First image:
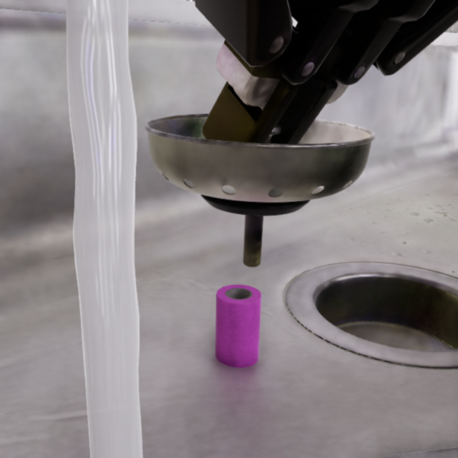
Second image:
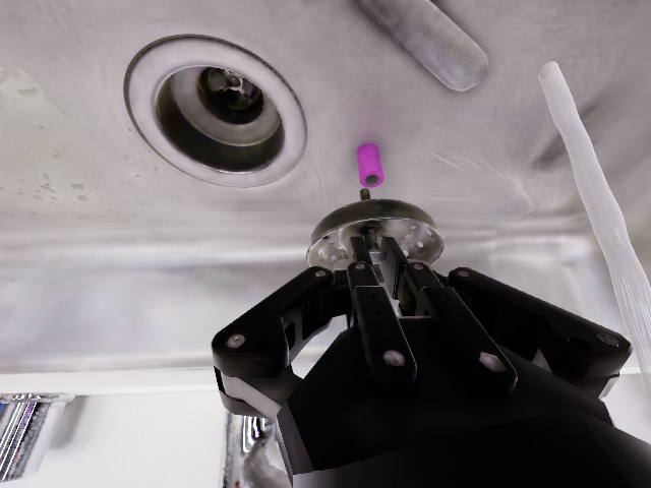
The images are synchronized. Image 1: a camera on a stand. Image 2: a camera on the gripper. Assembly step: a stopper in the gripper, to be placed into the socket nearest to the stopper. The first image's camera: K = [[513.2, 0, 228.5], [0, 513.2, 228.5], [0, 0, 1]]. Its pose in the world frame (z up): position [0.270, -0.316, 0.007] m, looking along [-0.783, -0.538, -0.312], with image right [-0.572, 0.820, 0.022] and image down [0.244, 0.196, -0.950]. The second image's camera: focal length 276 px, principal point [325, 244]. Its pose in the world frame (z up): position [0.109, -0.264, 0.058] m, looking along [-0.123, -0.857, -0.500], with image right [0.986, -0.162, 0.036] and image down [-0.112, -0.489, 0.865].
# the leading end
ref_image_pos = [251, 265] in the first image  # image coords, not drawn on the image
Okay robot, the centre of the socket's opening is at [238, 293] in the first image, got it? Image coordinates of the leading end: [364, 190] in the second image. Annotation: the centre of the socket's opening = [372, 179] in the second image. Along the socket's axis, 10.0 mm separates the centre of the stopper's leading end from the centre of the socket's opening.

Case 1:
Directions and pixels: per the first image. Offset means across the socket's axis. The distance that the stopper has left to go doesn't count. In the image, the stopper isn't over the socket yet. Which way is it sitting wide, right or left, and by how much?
Right, 4 mm
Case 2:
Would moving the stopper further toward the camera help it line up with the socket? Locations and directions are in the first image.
Yes
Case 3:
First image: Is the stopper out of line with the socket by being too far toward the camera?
No
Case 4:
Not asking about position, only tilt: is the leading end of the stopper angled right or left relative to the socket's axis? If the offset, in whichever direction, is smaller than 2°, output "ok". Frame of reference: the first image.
ok
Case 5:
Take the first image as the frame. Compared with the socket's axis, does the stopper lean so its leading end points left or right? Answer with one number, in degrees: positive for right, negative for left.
-1
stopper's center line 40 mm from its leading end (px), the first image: [257, 160]
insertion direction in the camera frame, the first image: [-0.02, 0.95, 0.31]
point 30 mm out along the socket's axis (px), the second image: [377, 214]
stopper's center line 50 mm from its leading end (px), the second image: [373, 255]
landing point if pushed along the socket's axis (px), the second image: [362, 179]
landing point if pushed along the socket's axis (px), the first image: [250, 289]
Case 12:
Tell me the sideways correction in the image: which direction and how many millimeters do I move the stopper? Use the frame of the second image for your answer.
Right, 6 mm
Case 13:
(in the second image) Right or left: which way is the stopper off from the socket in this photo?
It's off to the left.
